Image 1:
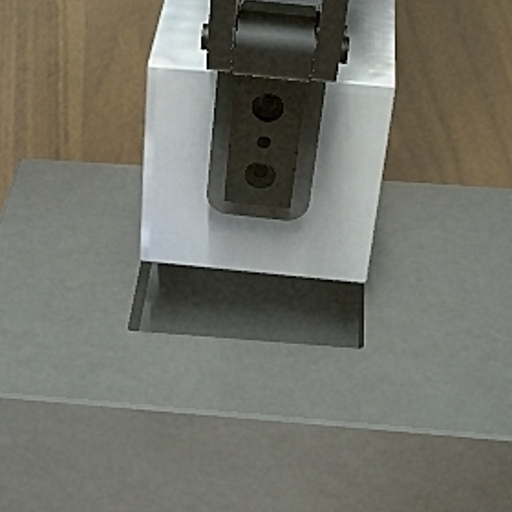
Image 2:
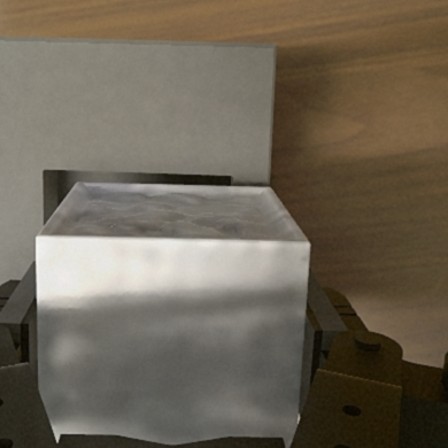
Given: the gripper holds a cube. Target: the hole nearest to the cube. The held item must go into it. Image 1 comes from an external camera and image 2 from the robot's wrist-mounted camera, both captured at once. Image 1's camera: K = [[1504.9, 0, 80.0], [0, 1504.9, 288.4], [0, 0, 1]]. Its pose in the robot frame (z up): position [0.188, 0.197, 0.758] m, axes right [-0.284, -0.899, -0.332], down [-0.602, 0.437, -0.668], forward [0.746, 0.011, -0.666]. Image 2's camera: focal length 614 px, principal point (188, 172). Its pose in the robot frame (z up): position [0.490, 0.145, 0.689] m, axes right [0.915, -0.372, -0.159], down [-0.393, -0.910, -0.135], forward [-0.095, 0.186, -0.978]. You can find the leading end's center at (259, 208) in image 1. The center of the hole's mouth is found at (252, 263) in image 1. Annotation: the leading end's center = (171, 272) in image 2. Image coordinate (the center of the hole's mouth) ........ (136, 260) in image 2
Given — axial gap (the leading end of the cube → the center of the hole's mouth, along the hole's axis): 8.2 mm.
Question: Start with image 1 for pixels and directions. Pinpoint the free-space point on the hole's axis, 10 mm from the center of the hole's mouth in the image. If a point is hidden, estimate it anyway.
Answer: (254, 230)

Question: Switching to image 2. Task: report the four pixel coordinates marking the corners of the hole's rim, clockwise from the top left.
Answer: (42, 169), (233, 175), (226, 348), (44, 341)

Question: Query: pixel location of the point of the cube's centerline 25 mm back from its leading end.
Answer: (171, 308)

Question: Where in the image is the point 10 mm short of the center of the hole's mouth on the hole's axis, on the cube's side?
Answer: (132, 271)

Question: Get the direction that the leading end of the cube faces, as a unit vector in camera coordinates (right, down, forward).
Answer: [-0.02, -0.19, 0.98]

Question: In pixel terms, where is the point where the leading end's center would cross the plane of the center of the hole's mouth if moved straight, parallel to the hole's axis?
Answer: (173, 263)

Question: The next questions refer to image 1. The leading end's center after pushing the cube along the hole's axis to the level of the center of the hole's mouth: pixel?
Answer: (257, 235)

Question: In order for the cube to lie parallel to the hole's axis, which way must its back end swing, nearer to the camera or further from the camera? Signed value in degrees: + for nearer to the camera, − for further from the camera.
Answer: 3

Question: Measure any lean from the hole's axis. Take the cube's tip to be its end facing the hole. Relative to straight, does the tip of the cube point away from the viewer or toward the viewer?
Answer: toward

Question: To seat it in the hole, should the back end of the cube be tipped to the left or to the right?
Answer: left

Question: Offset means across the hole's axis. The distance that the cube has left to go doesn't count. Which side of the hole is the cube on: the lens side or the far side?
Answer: the far side

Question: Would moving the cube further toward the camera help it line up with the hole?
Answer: Yes

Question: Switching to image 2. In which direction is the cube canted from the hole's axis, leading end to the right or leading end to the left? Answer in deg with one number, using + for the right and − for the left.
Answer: -4
